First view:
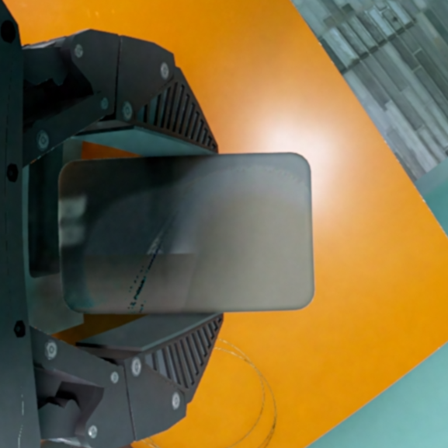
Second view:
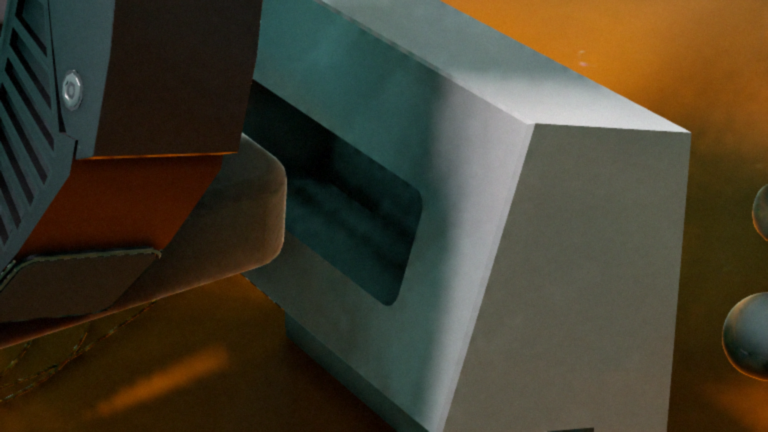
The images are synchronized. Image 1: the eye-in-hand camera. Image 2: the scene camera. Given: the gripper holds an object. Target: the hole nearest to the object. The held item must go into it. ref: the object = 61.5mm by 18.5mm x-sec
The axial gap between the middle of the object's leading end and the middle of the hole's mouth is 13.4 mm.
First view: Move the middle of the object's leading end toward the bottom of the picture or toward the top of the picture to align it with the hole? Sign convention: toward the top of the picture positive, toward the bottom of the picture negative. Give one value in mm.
+15

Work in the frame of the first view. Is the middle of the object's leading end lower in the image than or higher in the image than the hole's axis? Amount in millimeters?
15 mm lower

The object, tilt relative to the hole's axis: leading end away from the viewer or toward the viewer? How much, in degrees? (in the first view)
15.1 deg toward

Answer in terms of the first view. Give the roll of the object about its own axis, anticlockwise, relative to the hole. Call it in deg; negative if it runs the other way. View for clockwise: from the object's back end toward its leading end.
-3.0

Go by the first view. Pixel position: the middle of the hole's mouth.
[45, 199]

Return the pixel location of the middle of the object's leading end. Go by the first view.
[65, 237]

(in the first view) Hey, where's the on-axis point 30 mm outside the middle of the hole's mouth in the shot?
[97, 200]

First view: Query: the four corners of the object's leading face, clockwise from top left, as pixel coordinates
[56, 168], [73, 173], [77, 300], [60, 305]

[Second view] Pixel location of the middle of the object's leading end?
[210, 145]

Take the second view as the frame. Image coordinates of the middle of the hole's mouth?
[310, 182]

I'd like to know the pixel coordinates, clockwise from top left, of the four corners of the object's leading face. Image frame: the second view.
[138, 49], [294, 165], [290, 250], [137, 128]

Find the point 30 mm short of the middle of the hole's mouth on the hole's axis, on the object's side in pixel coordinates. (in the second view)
[172, 178]

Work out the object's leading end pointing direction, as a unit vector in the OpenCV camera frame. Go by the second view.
[0.80, -0.25, 0.55]

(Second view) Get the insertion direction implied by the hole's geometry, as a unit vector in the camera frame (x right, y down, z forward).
[0.79, 0.01, 0.62]

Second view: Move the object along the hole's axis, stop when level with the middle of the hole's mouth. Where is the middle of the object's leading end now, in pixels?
[269, 148]

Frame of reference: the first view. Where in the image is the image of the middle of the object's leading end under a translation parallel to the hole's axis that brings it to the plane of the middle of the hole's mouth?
[43, 235]

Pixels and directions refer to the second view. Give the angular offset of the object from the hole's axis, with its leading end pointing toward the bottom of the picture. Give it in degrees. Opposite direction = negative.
-15.3

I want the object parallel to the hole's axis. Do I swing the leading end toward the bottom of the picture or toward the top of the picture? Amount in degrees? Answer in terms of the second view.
15.3 deg down
